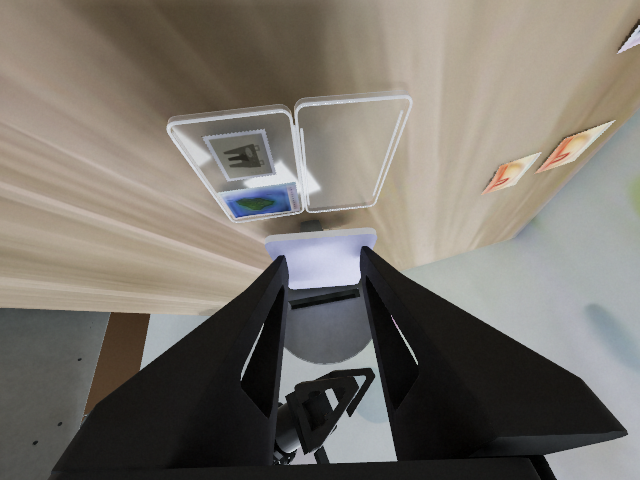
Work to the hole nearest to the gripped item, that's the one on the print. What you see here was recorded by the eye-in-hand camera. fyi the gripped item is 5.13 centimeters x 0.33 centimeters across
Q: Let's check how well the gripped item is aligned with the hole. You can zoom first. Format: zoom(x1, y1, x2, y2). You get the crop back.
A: zoom(250, 200, 380, 330)
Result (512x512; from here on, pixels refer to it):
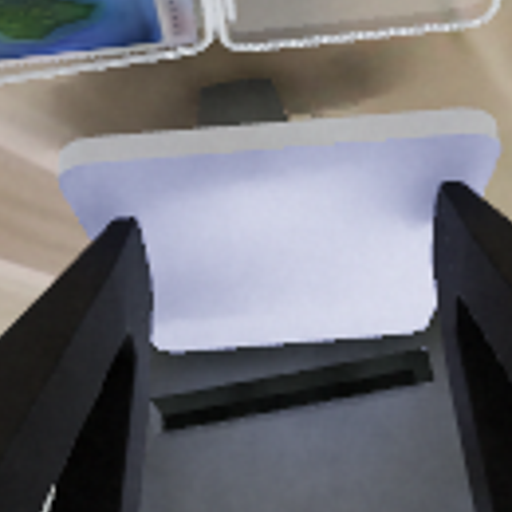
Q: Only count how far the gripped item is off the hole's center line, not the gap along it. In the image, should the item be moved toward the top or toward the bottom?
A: Bottom
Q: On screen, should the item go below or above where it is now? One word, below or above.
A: below
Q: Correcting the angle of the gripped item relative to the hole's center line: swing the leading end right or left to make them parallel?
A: Left
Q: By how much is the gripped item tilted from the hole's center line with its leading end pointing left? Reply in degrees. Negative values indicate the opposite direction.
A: -2
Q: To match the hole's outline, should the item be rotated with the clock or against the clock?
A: against
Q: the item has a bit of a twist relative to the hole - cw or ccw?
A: cw
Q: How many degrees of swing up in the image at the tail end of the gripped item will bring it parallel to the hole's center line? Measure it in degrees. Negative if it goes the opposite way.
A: -1
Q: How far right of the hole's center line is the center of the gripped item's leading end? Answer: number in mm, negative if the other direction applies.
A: -0.3
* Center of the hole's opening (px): [292, 389]
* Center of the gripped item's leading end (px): [291, 334]
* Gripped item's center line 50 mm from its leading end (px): [283, 229]
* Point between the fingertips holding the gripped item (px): [288, 234]
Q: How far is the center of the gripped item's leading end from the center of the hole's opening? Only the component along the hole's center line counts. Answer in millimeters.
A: Unclear when looking along the axis: about 0 to 10 mm. A look from the side would help.
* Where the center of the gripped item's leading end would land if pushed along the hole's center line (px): [291, 339]
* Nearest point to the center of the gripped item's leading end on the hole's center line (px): [293, 386]
